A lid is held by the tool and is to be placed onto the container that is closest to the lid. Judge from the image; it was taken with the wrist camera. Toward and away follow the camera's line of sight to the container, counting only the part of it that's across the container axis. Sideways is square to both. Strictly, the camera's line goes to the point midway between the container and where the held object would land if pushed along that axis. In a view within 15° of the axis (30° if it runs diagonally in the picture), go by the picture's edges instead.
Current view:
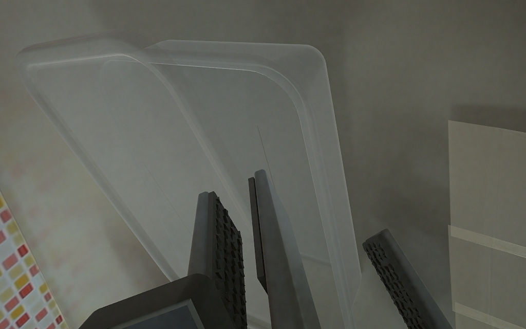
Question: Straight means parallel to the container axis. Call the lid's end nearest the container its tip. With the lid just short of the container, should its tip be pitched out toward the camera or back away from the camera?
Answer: Back away from the camera
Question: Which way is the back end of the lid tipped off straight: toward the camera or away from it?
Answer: The back end is tipped away from the camera.
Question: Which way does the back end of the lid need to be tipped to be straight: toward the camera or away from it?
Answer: The back end needs to be tipped toward the camera.
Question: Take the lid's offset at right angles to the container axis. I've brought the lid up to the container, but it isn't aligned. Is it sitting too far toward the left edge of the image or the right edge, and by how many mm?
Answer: The left edge, 20 mm
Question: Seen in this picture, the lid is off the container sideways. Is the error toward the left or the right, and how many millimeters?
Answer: Toward the left, 20 mm
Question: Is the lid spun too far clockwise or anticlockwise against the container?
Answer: anticlockwise
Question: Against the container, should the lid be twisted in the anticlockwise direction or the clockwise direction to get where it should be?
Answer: clockwise
